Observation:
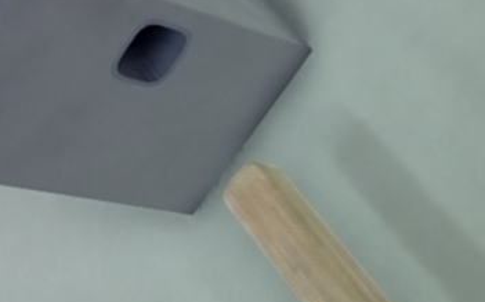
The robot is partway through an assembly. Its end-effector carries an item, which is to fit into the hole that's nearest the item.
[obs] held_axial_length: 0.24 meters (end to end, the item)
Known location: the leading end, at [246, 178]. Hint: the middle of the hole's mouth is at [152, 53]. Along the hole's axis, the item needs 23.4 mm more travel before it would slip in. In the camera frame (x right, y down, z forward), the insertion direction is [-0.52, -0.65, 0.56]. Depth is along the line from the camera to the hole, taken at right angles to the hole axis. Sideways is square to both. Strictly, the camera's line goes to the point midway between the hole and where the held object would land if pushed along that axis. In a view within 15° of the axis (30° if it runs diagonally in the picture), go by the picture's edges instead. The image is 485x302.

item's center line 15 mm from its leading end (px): [307, 254]
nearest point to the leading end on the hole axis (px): [234, 161]
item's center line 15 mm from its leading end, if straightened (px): [306, 255]
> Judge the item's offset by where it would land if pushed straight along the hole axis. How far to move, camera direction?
5 mm toward the camera.
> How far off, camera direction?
5 mm too far from the camera.
